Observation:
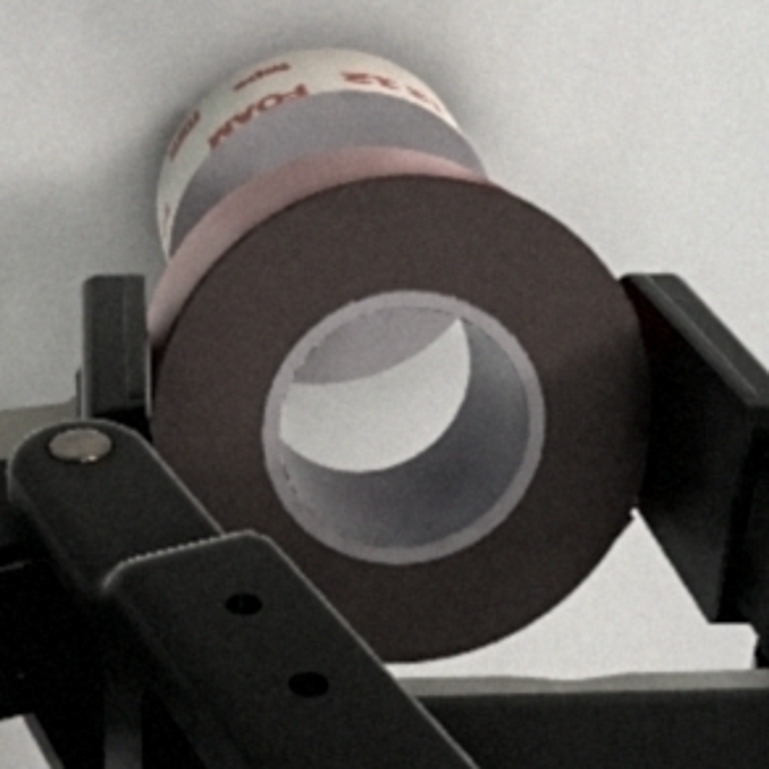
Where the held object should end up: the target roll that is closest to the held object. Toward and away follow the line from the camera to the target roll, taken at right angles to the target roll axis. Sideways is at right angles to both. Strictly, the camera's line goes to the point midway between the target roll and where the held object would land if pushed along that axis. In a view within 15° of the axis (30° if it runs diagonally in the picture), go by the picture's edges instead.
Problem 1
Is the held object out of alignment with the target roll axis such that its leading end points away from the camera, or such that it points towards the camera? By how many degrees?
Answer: Away, 18 degrees
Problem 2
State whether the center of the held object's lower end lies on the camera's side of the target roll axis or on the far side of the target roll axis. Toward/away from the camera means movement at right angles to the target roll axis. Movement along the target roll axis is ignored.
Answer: Camera's side
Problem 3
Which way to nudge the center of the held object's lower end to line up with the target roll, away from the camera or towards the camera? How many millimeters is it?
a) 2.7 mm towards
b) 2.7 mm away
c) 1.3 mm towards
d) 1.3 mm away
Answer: b
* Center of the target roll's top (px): (333, 245)
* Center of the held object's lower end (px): (364, 369)
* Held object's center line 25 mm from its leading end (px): (405, 429)
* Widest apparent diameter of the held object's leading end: 447 px
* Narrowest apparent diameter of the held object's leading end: 424 px
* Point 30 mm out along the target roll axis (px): (382, 358)
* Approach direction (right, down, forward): [-0.09, -0.49, 0.86]
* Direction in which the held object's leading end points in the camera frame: [-0.03, -0.21, 0.98]
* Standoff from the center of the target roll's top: 34.6 mm
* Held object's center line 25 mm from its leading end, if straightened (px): (416, 494)
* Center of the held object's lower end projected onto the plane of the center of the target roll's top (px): (309, 236)
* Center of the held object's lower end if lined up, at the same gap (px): (391, 378)
